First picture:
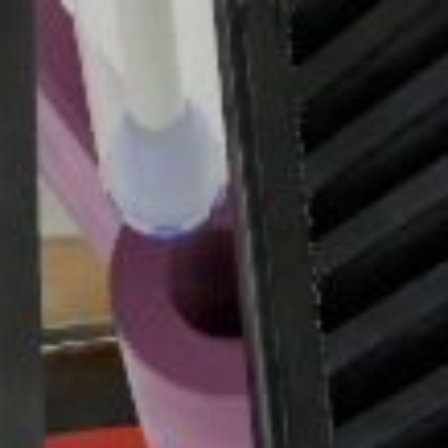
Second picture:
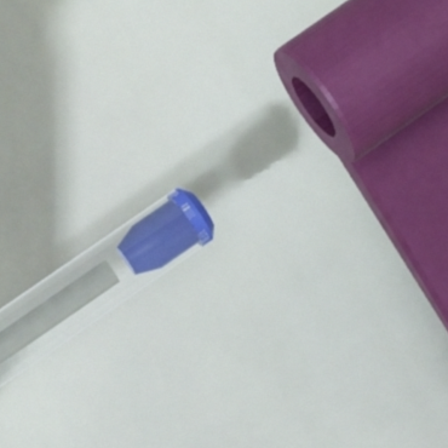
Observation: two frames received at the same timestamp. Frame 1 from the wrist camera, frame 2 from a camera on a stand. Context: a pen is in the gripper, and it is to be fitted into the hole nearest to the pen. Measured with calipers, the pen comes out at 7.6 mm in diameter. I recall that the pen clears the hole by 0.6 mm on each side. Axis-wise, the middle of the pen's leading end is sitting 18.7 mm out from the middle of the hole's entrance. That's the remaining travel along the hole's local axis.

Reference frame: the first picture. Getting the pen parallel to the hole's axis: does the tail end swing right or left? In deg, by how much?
left, 1 degree
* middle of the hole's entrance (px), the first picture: [231, 274]
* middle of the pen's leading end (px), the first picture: [166, 183]
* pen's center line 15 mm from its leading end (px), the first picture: [154, 90]
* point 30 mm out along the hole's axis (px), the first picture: [207, 113]
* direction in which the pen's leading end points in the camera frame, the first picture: [0.00, 0.48, 0.88]
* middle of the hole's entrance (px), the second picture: [313, 106]
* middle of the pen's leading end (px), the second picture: [201, 208]
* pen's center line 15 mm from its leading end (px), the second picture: [98, 280]
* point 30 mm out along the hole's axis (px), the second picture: [111, 247]
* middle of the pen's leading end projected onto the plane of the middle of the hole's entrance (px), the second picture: [328, 120]
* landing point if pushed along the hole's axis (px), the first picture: [184, 278]

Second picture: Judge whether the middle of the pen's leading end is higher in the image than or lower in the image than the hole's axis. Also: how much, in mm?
lower, 2 mm

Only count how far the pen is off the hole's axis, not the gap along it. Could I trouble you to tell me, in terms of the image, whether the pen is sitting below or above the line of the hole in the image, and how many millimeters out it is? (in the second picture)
Below, 2 mm

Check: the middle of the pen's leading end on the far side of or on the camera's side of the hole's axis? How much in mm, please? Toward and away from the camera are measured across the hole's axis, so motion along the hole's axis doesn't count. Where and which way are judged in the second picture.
camera's side, 2 mm

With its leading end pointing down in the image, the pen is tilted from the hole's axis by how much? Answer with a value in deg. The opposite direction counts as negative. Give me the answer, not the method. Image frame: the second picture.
0
